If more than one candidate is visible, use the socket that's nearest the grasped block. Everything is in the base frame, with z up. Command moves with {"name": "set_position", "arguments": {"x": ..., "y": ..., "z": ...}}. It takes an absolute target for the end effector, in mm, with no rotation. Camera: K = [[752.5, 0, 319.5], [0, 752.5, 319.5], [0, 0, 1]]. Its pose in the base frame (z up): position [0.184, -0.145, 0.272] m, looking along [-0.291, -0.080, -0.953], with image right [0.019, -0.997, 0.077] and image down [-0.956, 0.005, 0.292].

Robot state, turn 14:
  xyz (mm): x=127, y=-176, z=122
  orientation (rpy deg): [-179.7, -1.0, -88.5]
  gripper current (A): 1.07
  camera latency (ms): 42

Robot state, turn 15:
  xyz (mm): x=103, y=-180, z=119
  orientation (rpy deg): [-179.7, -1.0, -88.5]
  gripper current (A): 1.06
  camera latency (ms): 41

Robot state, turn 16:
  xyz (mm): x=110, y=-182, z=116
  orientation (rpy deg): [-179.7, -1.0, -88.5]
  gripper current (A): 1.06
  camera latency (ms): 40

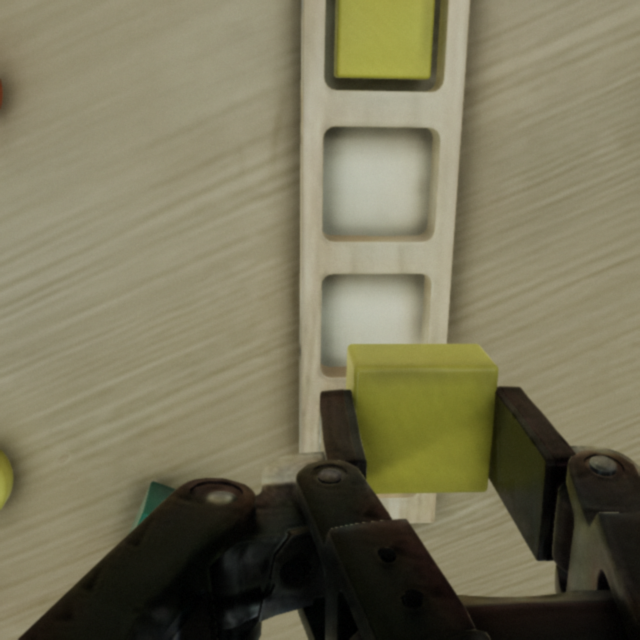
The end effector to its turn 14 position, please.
{"name": "set_position", "arguments": {"x": 127, "y": -176, "z": 122}}
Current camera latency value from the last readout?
40 ms
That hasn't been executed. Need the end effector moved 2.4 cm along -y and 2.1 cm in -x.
{"name": "set_position", "arguments": {"x": 89, "y": -206, "z": 116}}
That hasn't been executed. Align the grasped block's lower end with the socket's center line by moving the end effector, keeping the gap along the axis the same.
{"name": "set_position", "arguments": {"x": 101, "y": -187, "z": 116}}
